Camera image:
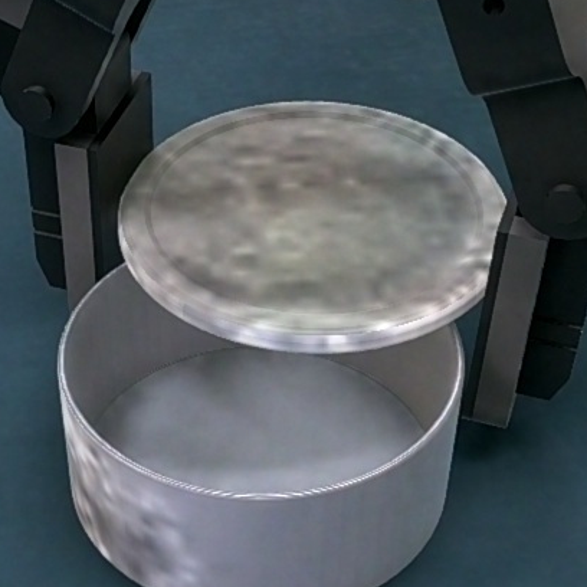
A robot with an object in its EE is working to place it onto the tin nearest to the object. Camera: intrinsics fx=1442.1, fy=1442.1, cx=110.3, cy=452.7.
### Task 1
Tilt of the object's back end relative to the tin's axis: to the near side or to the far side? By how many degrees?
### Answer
Near side, 0.5°
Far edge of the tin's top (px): [264, 225]
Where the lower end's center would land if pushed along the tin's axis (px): [310, 240]
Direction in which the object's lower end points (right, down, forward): [0.05, 0.69, 0.72]
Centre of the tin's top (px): [258, 349]
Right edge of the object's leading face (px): [507, 229]
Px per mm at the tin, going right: 7.1
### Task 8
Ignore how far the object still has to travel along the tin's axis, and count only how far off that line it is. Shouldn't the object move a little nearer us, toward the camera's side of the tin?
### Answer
Yes
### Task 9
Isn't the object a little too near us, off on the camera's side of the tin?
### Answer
No
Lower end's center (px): [310, 224]
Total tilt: 1.0°
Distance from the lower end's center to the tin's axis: 26 mm
